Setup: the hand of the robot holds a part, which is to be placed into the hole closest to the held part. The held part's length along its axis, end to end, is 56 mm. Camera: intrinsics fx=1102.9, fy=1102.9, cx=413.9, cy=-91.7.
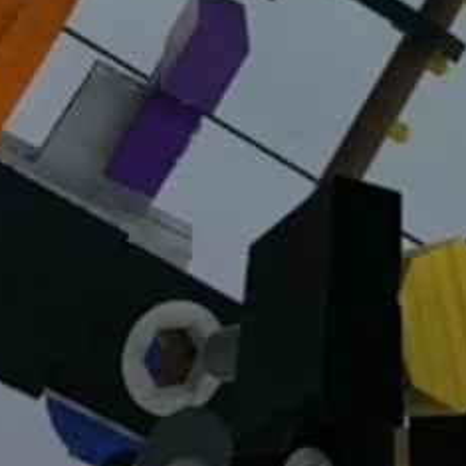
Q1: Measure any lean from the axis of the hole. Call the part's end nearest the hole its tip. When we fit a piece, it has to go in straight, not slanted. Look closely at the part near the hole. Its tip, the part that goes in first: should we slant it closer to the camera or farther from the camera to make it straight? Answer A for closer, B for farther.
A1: B

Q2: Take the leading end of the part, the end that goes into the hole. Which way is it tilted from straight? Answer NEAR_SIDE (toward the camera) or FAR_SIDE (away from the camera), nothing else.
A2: NEAR_SIDE

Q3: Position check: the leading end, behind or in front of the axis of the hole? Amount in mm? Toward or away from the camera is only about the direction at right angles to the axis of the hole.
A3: behind, 3 mm

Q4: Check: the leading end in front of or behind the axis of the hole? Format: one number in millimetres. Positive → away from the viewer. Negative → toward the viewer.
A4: 3

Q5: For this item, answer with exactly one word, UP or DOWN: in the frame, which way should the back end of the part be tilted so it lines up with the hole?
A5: DOWN

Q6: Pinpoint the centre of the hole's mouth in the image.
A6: [176, 357]

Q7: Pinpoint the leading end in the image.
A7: [212, 355]

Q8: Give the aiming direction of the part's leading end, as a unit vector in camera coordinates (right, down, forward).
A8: [-0.54, 0.36, 0.76]

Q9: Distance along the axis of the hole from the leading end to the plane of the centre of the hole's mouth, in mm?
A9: 5 mm

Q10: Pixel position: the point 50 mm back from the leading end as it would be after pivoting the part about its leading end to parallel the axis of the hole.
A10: [394, 379]

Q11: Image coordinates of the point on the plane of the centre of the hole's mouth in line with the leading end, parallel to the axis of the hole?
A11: [199, 354]
